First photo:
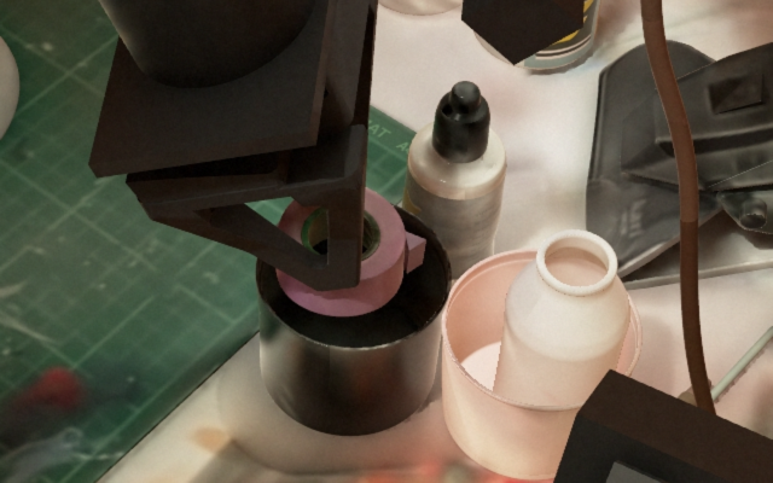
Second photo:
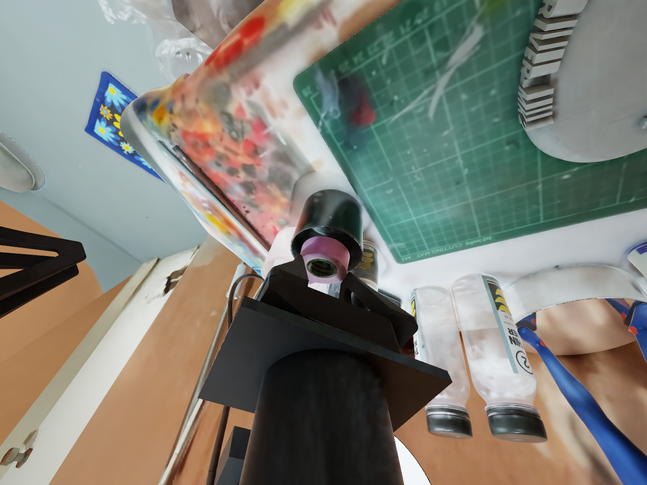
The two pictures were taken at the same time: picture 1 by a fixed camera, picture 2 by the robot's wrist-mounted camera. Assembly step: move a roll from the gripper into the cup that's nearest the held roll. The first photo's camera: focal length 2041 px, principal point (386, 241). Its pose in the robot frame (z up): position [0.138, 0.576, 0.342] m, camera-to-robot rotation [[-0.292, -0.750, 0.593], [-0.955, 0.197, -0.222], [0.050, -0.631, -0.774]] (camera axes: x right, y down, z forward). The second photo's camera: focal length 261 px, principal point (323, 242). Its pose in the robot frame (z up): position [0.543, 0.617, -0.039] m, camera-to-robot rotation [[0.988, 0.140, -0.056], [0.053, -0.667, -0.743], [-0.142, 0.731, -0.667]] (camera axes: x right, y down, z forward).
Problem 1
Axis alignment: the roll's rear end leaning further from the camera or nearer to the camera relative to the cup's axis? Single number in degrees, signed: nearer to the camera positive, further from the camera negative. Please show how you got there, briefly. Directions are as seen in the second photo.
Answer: Leading end at (325, 252)
10 mm back along its center line: (323, 261)
If it were straight, that would be at (323, 261)
The difference has a component of 0.1 px further from the camera
At about 0.73 px/mm, that's 0.1 / 0.73 = 0.1 mm
Its rear end leans asin(0.1 / 10) = 1° that way, so its leading end points nearer to the camera
Final answer: -1
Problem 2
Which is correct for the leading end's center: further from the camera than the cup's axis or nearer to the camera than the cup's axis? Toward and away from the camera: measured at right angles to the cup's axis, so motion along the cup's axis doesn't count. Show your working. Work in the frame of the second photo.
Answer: The second photo: leading end at (325, 252), cup at (325, 252)
The first photo: leading end at (339, 266), cup at (353, 270)
Let g be the gap along the axis, d the offset away from the second photo's camera, and s the offset to the right in the second photo
s ≈ -0.5 mm
In the second photo it looks 0.1 mm out along the axis: 0.77 g + 0.64 d = 0.1
In the first photo it looks -4.8 mm across the axis (right is positive): 0.96 d - 0.28 s = -4.8
Solving: g = 4.4 mm, d = -5.1 mm
Final answer: nearer
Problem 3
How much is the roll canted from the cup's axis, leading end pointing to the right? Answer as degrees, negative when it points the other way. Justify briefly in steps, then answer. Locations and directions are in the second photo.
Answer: Leading end at (325, 252)
10 mm back along its center line: (323, 261)
If it were straight, that would be at (323, 261)
The difference has a component of 0.3 px to the left
At about 1.2 px/mm, that's 0.3 / 1.2 = 0.2 mm
Its rear end leans asin(0.2 / 10) = 1° that way, so its leading end points to the right
Final answer: 1
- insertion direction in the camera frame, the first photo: [-0.05, 0.63, 0.77]
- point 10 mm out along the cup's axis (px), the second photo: (324, 261)
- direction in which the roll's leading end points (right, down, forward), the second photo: [0.17, -0.74, 0.66]
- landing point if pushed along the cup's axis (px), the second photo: (326, 249)
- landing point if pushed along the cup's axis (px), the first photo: (339, 274)
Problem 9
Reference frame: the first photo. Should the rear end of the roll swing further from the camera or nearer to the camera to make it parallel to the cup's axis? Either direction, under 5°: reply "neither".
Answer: neither
